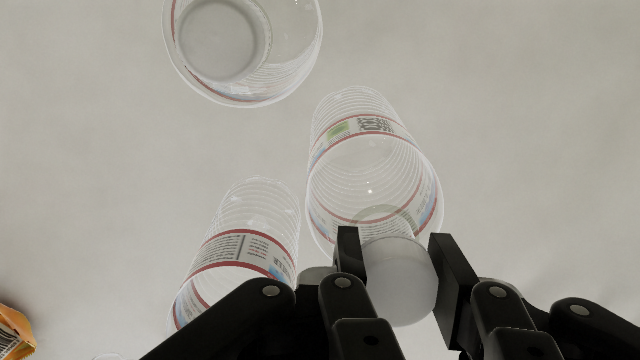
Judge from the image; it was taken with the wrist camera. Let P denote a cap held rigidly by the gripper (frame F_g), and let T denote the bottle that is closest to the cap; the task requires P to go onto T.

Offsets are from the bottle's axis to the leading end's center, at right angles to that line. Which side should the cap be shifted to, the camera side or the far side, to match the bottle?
The far side, 1.8 mm.

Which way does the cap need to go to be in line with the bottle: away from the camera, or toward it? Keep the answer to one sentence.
It needs to go away from the camera.

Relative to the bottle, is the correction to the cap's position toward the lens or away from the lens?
Away from the lens
